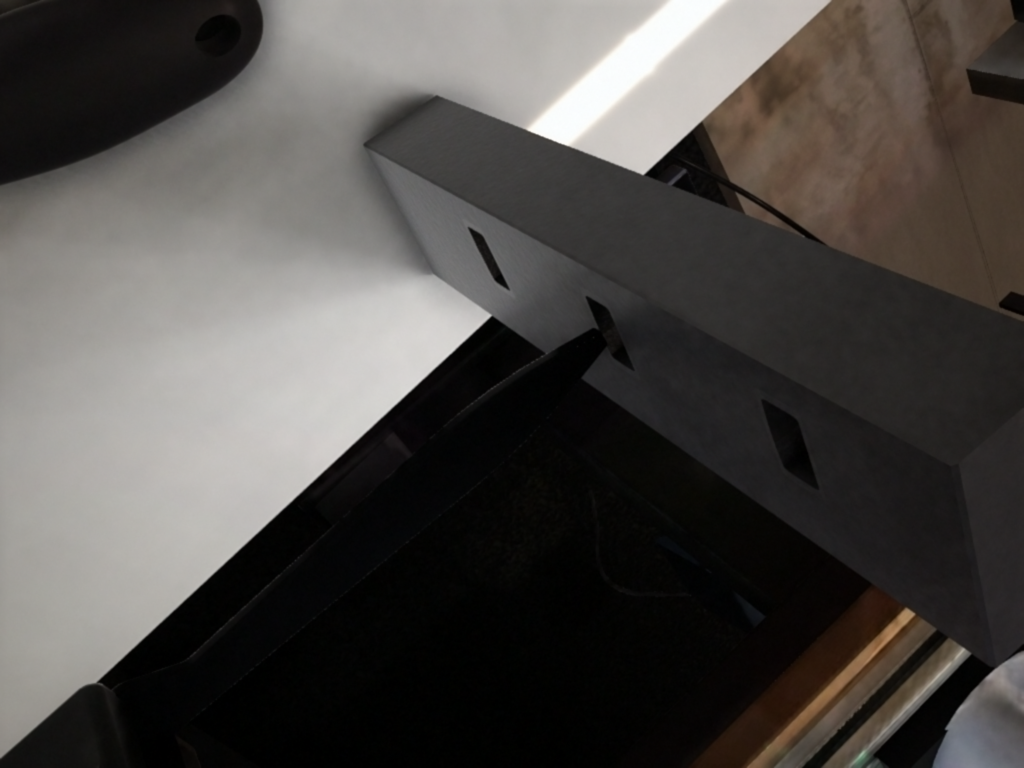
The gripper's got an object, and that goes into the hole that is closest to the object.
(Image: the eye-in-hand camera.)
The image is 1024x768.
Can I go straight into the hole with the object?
No. Swing the object's rear end 4° up in the image and 2° closer to the camera, pivoting on its leading end. Then guide it straight in.
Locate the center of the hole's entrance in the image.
(609, 333)
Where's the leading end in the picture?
(601, 335)
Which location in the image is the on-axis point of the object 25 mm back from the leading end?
(496, 427)
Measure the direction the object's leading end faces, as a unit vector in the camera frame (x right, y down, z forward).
[0.75, -0.64, 0.17]
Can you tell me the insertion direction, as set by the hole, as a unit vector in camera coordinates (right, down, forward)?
[0.79, -0.59, 0.20]
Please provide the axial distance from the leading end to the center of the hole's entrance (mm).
1.4
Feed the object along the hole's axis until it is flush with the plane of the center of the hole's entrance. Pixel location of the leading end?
(607, 331)
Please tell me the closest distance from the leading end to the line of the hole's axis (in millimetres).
0.7
